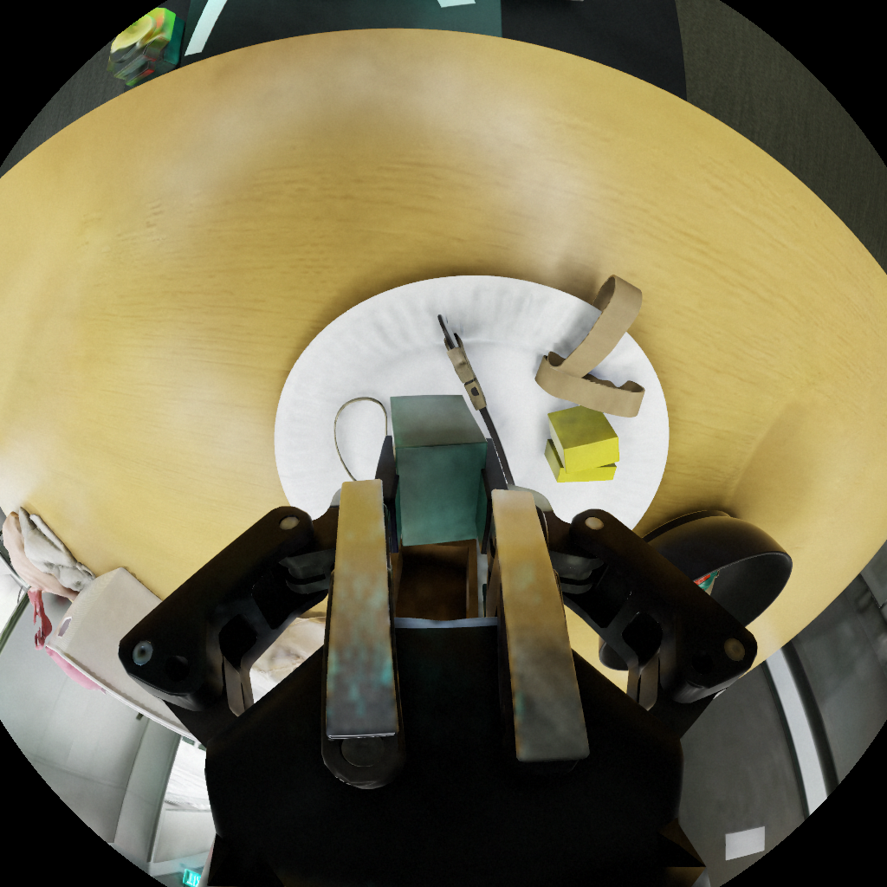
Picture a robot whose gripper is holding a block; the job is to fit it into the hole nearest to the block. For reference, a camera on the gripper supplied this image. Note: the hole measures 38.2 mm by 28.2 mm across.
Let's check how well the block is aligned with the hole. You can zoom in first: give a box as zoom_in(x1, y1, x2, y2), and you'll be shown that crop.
zoom_in(270, 310, 610, 650)
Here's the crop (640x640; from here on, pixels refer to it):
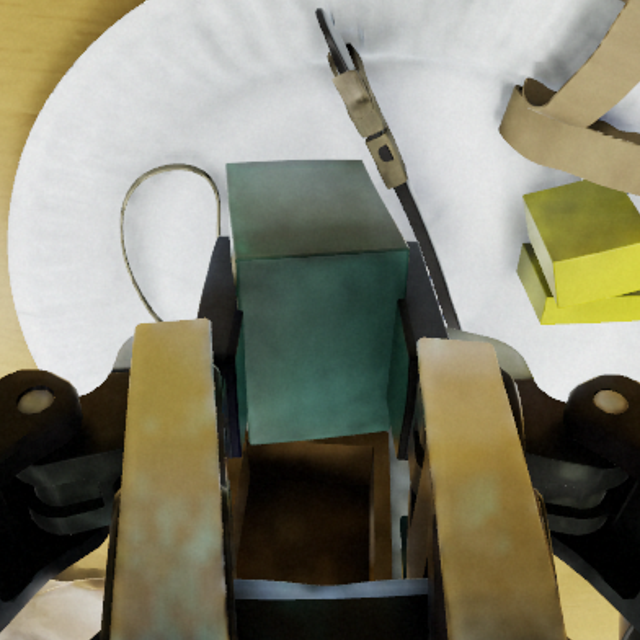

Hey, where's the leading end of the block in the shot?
(306, 378)

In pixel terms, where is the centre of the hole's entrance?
(303, 514)

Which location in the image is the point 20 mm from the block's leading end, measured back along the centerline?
(307, 297)

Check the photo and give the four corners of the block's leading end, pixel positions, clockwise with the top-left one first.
(235, 329), (353, 321), (392, 434), (247, 449)

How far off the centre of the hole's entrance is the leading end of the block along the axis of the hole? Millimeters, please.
16.5 mm

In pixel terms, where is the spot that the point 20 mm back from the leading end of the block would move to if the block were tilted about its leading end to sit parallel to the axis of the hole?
(306, 301)

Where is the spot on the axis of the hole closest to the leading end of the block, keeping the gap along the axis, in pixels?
(302, 464)

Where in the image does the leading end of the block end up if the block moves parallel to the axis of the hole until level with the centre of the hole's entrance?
(306, 431)

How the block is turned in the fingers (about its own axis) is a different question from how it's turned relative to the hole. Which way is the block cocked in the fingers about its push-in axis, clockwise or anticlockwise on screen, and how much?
anticlockwise, 8°

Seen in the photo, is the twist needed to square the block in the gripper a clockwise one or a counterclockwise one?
It's a clockwise twist.

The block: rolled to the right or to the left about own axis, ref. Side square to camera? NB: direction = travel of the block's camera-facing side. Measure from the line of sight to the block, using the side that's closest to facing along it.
right

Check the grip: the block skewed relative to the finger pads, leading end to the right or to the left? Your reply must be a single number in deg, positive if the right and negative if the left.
0

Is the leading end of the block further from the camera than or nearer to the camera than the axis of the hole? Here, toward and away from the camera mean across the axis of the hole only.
further

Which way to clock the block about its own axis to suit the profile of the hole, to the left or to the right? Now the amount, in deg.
left, 12°

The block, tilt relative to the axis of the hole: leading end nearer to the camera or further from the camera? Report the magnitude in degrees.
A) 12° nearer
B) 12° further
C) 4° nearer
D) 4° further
C

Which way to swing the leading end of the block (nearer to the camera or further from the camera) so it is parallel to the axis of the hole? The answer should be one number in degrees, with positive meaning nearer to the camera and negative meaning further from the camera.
-4

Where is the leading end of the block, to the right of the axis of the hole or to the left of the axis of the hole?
right

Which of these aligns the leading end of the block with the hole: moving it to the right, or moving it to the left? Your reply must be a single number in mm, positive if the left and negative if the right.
0.8

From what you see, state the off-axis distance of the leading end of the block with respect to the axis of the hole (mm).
22.5 mm
